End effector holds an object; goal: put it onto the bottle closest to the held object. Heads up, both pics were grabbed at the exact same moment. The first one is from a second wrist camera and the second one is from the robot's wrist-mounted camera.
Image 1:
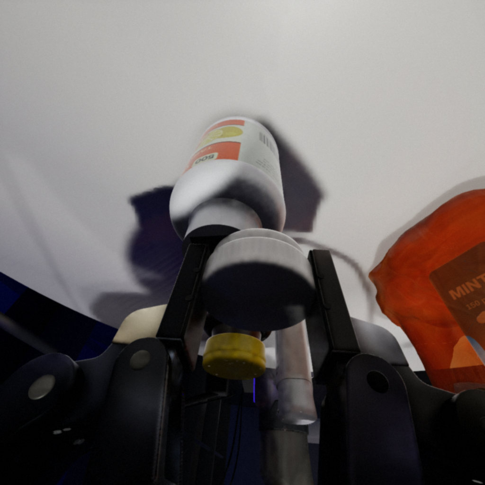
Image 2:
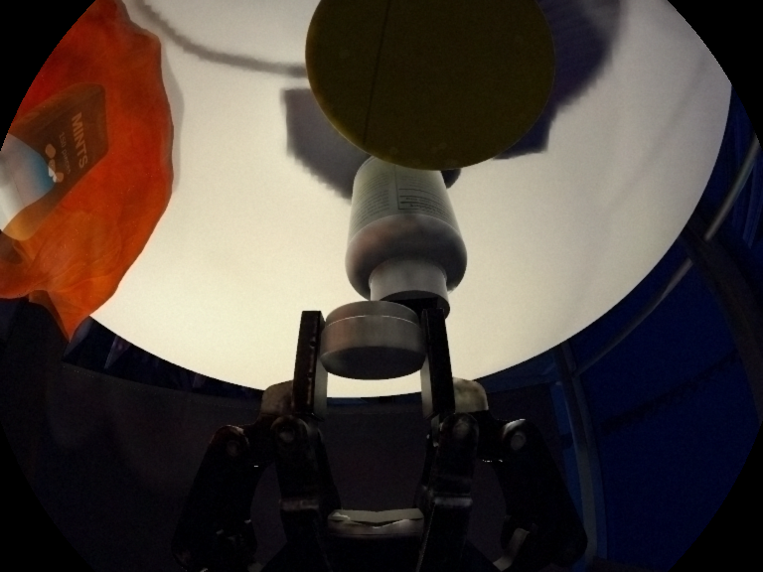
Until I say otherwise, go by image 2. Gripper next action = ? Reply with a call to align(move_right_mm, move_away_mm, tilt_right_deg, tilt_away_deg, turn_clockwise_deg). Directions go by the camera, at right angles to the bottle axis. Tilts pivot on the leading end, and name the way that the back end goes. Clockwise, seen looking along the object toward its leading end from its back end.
align(15.2, 0.8, -1, -3, 0)

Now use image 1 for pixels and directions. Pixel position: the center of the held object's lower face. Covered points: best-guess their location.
(258, 265)

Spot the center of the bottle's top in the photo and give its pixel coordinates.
(220, 254)

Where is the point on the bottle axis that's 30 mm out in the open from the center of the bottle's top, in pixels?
(208, 324)

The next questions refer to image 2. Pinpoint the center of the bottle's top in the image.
(410, 314)

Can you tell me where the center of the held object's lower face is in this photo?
(372, 324)

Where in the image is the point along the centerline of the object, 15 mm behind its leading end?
(372, 361)

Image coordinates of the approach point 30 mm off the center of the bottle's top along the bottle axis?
(415, 386)

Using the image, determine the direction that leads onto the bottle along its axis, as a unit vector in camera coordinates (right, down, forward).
[-0.01, -0.79, 0.61]

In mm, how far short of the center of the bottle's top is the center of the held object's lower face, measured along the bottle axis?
4.8 mm

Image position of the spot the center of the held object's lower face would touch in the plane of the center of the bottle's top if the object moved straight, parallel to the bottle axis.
(372, 314)

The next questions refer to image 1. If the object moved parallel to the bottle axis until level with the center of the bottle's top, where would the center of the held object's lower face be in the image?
(258, 256)

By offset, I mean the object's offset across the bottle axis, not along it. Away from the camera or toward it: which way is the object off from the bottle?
toward
